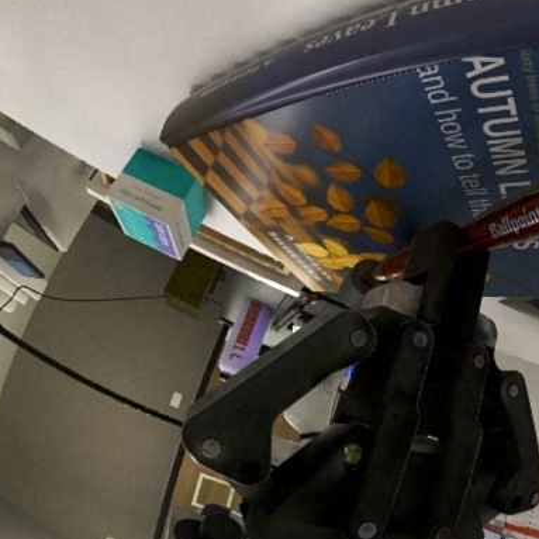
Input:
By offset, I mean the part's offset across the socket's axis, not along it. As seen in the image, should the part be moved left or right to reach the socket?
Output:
Left

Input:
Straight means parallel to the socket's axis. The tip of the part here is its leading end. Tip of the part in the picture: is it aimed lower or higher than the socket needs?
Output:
higher

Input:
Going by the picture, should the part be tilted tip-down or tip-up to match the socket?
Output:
tip-down

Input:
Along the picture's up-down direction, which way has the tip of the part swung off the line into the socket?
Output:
Upward

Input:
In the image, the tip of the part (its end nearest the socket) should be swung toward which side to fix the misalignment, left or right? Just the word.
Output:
right
